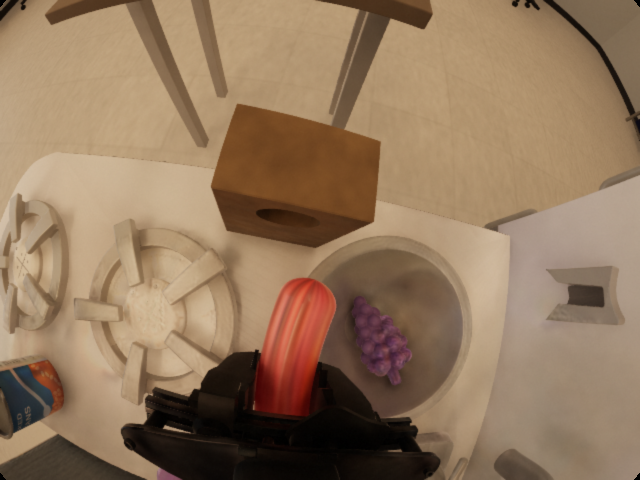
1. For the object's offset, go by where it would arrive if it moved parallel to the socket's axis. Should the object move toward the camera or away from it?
away

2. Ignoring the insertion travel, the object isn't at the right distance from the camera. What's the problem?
It's too close to the camera.

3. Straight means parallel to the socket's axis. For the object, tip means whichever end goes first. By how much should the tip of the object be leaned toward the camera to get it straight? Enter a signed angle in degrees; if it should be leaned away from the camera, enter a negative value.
-4.7°

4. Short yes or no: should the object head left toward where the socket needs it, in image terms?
Yes

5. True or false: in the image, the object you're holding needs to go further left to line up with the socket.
True

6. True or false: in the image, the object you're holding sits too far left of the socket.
False
